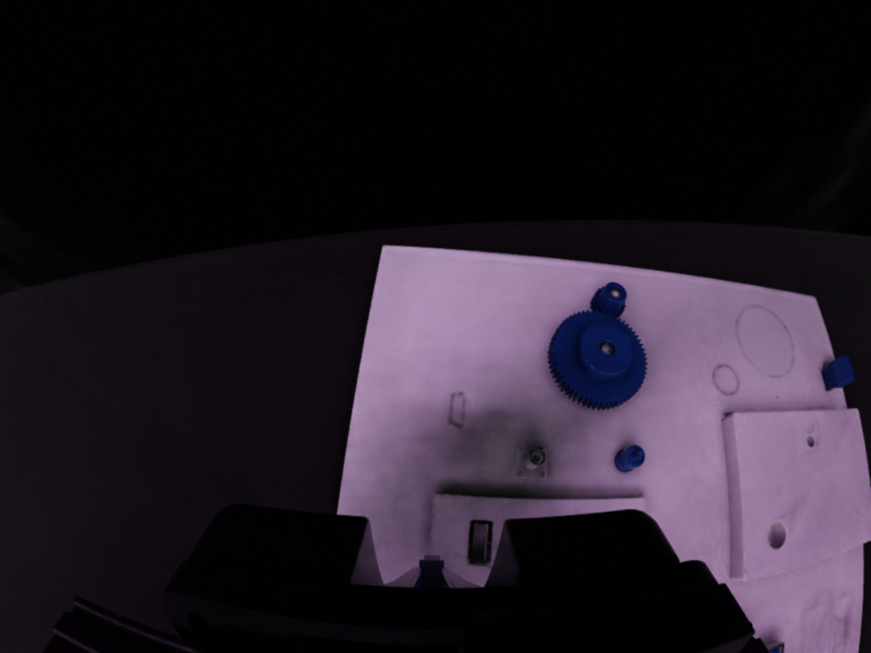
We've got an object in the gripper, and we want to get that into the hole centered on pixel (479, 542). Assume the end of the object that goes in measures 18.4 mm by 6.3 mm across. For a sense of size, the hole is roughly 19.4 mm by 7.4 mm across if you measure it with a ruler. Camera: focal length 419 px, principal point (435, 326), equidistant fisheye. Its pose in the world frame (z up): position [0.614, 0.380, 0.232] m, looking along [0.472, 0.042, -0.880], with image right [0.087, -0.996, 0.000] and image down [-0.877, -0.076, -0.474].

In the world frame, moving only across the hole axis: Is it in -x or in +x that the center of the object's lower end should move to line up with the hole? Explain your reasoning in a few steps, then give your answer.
Move right ≈ 23.4 mm, along [0.09, -1.00, 0.00]
Move down in the image ≈ -13.0 mm, along [-1.00, -0.09, 0.00]
x: 23.4 × 0.09 + -13.0 × -1.0 = 15.1 mm
Final answer: +x

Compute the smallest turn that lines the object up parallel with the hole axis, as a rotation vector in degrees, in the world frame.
[-1, 13, 0]

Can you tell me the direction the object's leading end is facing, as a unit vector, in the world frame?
[0.23, 0.01, -0.97]

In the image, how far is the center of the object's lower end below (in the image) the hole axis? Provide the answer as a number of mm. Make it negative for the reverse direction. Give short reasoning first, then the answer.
Leading end at (432, 576), hole at (479, 542)
Gap along the axis ≈ 38.2 mm
Pushed straight in, it lands at (432, 568)
Its miss has a component of 25.0 px down in the image
Scale that way ≈ 1.93 px/mm
Offset = 25.0 / 1.93 = 13.0 mm
Final answer: 13.0

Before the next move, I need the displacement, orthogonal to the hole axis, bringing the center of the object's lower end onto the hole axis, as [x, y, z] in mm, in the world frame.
[15.0, -22.2, 0.0]

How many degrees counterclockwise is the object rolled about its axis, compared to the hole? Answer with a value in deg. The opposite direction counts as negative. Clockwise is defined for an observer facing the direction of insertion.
4

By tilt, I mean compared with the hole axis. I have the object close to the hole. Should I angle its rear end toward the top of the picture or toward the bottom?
Top

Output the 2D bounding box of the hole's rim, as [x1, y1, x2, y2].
[471, 523, 488, 561]

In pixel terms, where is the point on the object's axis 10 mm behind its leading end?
(431, 584)

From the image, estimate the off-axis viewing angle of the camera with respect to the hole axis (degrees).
6°

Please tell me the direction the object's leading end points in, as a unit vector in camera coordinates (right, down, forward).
[0.01, 0.26, 0.97]

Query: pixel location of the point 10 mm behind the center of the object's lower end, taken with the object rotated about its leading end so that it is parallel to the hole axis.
(431, 578)

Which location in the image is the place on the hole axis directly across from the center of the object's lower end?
(489, 544)
